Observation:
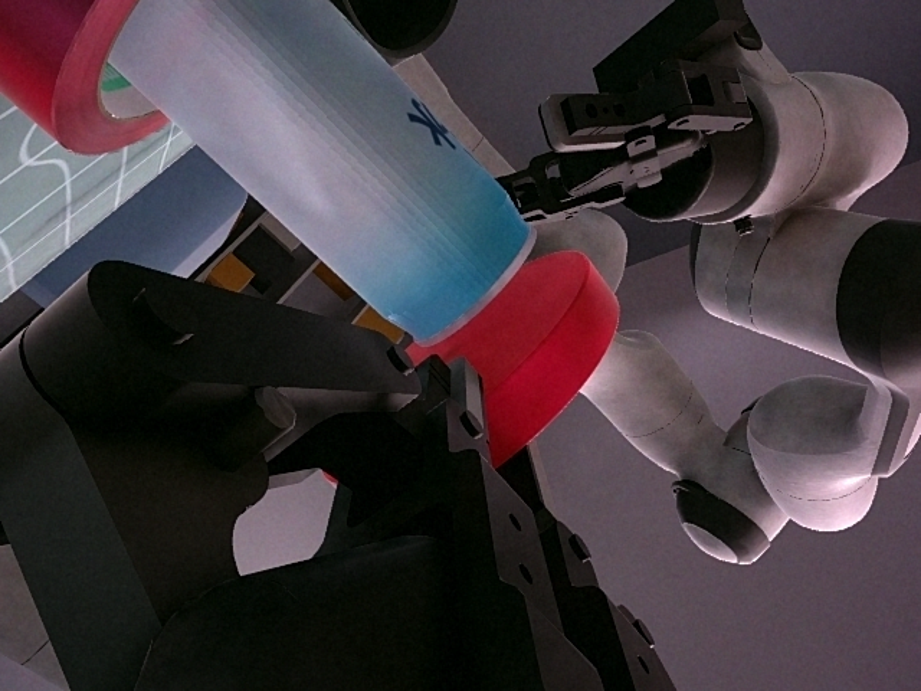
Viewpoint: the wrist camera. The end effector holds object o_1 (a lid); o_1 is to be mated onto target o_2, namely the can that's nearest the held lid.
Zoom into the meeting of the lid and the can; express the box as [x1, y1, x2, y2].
[190, 60, 680, 550]
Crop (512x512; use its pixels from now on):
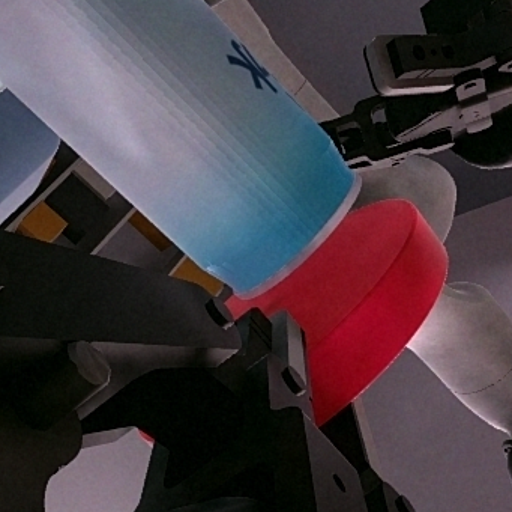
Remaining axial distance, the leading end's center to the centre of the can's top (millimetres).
6.2 mm
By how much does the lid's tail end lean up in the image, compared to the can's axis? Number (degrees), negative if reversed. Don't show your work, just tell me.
-6
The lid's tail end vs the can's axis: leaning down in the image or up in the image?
Down
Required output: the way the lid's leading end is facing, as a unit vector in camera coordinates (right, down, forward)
[-0.62, -0.74, -0.25]
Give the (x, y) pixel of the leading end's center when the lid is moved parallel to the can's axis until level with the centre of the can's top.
[253, 294]
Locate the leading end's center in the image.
[269, 308]
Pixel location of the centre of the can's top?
[297, 236]
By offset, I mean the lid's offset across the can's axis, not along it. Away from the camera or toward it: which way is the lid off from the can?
toward
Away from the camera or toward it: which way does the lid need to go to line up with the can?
away
